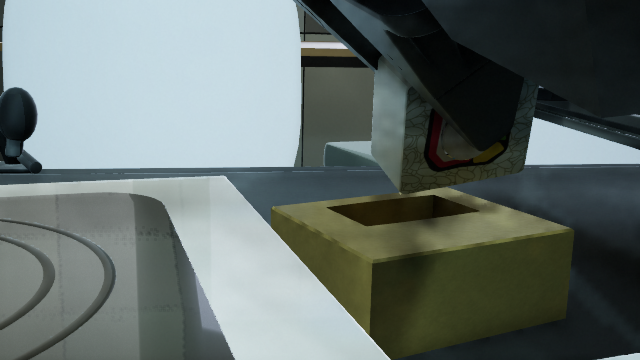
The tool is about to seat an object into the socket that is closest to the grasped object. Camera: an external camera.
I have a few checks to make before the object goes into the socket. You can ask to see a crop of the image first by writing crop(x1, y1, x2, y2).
crop(270, 0, 620, 350)
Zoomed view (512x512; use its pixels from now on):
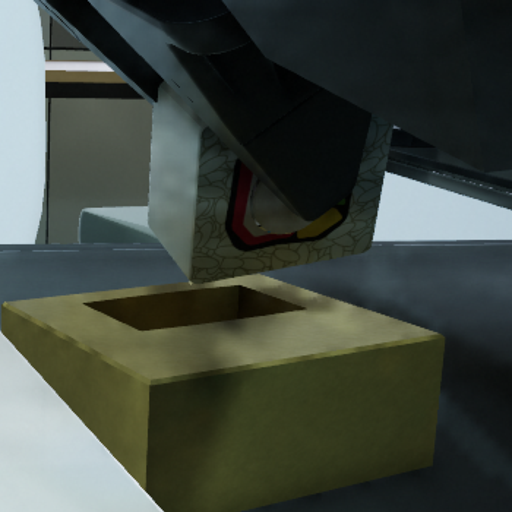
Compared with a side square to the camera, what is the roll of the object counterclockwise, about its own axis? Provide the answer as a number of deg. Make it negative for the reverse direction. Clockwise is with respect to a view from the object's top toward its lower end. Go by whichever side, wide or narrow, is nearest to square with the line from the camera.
30
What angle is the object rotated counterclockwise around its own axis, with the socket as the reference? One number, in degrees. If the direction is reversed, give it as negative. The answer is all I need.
-10
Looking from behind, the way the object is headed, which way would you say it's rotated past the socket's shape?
Clockwise.
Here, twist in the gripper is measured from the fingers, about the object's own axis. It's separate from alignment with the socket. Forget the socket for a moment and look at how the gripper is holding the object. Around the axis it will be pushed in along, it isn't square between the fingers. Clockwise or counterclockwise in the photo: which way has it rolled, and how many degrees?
clockwise, 11 degrees
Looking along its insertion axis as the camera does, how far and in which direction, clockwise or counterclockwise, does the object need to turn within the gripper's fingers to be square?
It needs to turn 11° counterclockwise in the fingers.
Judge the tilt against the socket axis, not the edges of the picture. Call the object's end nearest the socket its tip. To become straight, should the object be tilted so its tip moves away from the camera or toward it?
It should be tilted so its tip moves toward the camera.
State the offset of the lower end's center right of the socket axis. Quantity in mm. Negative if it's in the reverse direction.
11
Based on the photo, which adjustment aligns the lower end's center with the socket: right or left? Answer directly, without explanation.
Left
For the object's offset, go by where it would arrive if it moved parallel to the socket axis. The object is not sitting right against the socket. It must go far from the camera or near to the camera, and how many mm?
Near to the camera, by 3 mm.
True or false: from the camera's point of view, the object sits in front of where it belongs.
False
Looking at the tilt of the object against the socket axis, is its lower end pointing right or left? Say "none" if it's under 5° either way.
none
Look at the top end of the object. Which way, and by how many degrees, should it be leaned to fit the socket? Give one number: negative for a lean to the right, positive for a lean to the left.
+2°
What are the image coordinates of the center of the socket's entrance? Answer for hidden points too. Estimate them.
[194, 306]
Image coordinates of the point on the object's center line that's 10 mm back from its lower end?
[262, 193]
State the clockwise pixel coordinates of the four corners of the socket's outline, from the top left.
[79, 302], [238, 284], [310, 309], [142, 332]
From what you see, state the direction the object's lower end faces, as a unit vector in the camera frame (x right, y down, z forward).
[0.00, 0.84, 0.54]
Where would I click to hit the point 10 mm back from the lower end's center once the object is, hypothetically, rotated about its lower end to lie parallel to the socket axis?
[260, 187]
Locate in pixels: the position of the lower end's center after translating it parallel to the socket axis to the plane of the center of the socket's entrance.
[253, 305]
